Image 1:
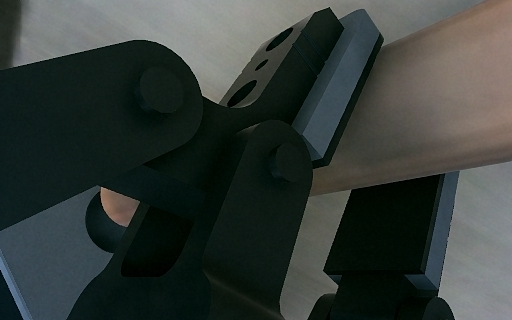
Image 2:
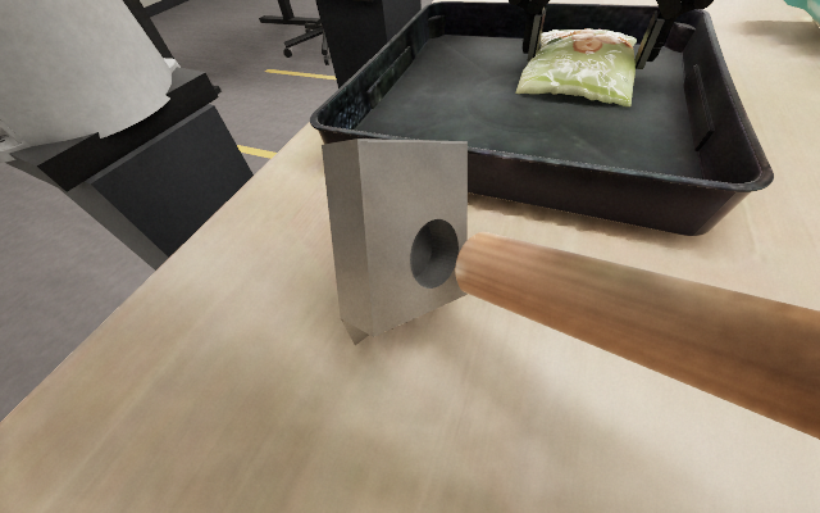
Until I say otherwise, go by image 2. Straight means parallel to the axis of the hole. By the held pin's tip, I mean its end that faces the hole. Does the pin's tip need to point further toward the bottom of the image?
Yes
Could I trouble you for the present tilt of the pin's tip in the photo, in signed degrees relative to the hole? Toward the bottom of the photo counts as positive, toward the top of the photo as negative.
-5°
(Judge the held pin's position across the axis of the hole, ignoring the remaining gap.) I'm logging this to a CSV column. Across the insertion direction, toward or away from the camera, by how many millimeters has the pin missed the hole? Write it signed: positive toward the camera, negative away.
-9
